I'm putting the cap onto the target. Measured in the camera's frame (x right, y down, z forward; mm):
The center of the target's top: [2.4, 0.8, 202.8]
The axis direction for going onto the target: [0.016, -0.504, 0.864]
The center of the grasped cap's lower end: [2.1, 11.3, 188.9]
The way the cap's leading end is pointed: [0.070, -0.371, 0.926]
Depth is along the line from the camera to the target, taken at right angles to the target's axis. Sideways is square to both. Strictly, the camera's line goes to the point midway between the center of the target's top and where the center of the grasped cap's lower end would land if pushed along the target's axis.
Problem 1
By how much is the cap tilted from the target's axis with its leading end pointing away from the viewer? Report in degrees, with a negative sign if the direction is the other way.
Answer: 8.4
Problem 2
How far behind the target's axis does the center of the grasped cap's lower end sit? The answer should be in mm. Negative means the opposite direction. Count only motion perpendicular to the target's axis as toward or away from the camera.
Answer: 2.0
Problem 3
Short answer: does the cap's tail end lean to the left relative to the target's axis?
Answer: yes
